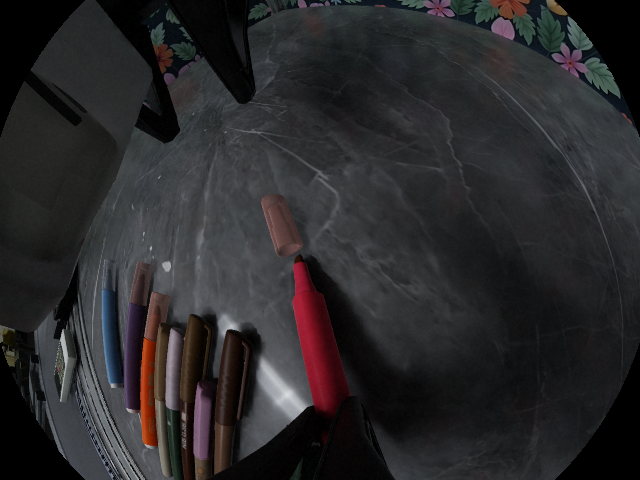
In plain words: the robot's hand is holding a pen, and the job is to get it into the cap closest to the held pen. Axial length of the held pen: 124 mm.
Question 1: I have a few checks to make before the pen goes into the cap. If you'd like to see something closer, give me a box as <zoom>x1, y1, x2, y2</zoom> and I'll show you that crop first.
<zoom>250, 220, 350, 320</zoom>
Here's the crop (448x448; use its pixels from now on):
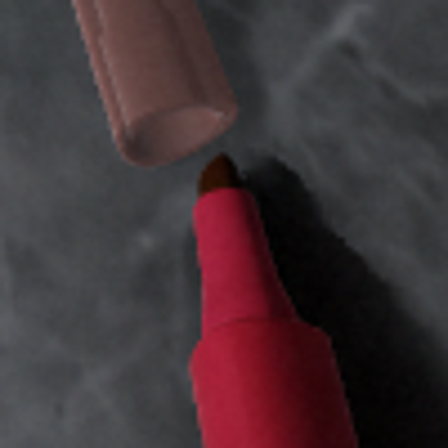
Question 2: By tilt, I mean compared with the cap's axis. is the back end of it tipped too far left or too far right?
left
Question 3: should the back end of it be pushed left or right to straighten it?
right
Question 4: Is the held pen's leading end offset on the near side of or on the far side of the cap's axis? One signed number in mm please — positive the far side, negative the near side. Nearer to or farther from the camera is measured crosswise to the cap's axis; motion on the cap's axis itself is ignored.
+0.8
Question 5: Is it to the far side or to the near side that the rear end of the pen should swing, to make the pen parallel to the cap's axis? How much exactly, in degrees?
14 deg to the far side
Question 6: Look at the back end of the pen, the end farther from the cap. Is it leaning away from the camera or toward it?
Toward it
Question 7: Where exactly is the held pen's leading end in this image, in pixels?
(216, 155)
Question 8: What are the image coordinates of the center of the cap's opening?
(175, 134)
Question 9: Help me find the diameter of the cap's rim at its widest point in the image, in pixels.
88
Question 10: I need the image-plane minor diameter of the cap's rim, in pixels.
38
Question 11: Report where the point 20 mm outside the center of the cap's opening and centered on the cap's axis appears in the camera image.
(230, 283)
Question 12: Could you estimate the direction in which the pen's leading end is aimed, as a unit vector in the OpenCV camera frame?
[-0.22, -0.74, 0.64]
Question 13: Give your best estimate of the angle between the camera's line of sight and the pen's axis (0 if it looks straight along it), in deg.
52
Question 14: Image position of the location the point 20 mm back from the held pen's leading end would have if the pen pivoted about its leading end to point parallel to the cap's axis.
(275, 306)
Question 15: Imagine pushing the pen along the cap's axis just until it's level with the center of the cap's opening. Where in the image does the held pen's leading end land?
(205, 126)
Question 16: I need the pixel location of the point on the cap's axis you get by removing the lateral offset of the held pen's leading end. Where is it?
(186, 164)
